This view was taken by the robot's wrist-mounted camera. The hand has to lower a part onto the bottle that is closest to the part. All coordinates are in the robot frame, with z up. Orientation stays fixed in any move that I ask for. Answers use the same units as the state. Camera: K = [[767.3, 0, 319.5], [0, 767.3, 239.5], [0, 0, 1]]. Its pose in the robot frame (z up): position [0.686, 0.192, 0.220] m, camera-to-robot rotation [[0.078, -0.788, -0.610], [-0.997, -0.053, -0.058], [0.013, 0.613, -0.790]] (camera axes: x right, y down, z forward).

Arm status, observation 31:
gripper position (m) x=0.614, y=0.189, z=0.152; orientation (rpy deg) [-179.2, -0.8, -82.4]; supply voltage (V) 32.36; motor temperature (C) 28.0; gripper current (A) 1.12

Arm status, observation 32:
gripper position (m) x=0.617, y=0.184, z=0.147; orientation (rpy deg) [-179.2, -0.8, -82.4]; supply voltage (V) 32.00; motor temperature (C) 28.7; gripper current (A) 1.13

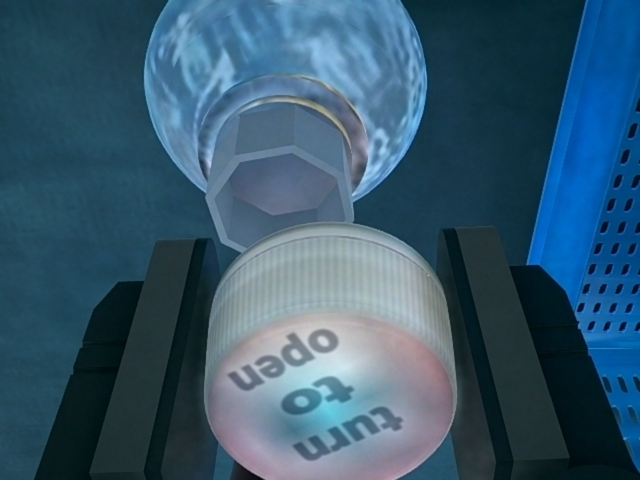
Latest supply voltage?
32.00 V

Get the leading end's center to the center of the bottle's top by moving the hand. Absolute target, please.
x=0.611, y=0.191, z=0.114

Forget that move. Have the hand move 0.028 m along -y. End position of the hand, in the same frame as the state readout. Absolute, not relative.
x=0.617, y=0.156, z=0.147
